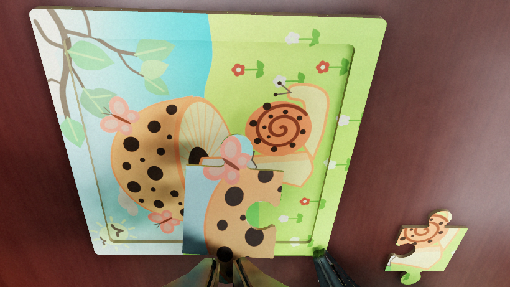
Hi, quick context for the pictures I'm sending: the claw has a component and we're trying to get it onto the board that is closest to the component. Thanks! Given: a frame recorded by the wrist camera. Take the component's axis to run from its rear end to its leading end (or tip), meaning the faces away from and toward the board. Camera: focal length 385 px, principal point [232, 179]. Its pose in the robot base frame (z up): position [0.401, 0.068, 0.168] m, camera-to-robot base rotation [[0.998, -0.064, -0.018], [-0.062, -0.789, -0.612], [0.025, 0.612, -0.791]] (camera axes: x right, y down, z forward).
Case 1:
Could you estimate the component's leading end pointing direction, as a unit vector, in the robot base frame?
[-0.02, -0.34, -0.94]
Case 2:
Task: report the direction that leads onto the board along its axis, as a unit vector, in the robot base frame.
[0.00, 0.00, -1.00]
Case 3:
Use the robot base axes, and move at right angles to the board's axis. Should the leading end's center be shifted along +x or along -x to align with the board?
-x
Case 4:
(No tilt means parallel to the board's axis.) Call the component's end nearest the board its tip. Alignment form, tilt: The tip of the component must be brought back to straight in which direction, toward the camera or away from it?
The tip must be brought back 20° toward the camera.
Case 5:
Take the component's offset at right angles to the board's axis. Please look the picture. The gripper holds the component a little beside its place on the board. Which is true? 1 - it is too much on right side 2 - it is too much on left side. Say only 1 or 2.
1
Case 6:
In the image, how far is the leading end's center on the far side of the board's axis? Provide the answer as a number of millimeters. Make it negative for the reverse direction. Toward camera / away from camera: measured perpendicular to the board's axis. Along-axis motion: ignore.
-0.2
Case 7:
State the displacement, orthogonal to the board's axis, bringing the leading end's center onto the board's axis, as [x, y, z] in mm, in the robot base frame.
[-9.4, 0.5, 0.0]
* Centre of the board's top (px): [211, 158]
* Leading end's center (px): [231, 211]
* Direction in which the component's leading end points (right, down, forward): [-0.03, -0.31, 0.95]
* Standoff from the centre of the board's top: 41.0 mm
